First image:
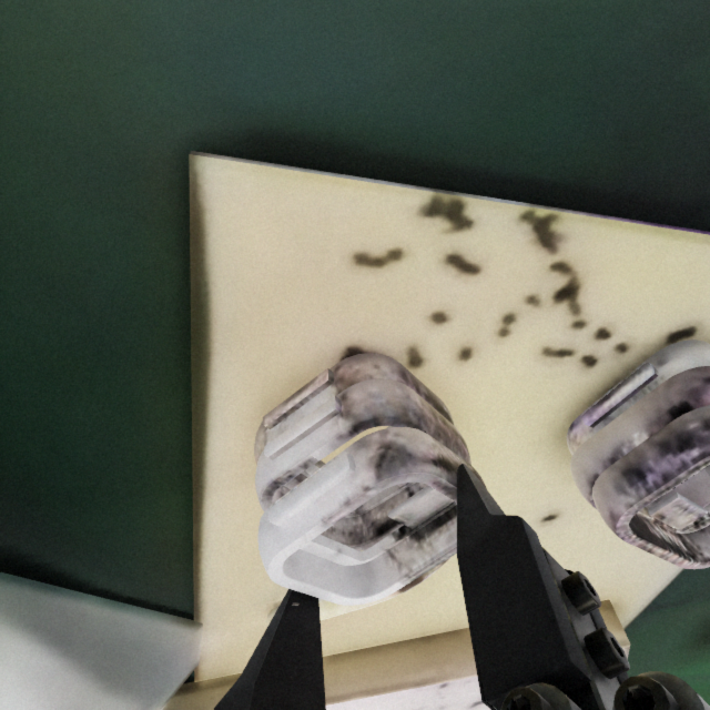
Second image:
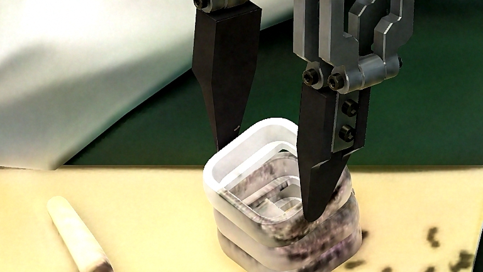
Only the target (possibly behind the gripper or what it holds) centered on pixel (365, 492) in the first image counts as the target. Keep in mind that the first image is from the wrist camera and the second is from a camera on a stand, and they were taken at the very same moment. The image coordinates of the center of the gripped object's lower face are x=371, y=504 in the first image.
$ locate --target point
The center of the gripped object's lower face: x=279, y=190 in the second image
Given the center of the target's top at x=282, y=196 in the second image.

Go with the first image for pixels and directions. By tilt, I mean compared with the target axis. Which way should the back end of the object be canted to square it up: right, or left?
It should be canted left.

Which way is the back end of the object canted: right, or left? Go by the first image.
It's canted right.

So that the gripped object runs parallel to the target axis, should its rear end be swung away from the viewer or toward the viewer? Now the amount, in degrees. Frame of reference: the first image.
toward, 3.2 deg

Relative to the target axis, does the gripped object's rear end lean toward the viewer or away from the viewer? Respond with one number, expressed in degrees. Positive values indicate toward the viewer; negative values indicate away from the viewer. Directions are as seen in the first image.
-3.2

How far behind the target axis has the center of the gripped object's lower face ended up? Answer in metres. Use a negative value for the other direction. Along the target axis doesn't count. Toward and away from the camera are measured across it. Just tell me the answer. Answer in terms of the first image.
0.000

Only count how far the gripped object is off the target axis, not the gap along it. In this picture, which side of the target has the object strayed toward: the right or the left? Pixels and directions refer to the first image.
It has strayed toward the right.

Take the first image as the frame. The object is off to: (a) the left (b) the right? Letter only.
b
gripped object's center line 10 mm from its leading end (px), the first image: x=381, y=540
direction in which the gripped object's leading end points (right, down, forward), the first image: [-0.22, -0.63, 0.74]
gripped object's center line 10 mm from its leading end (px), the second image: x=273, y=172
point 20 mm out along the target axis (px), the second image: x=271, y=155
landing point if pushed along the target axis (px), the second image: x=281, y=198
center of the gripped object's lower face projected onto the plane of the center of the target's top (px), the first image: x=369, y=492

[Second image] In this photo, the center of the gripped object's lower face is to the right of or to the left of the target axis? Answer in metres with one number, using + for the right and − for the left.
0.000
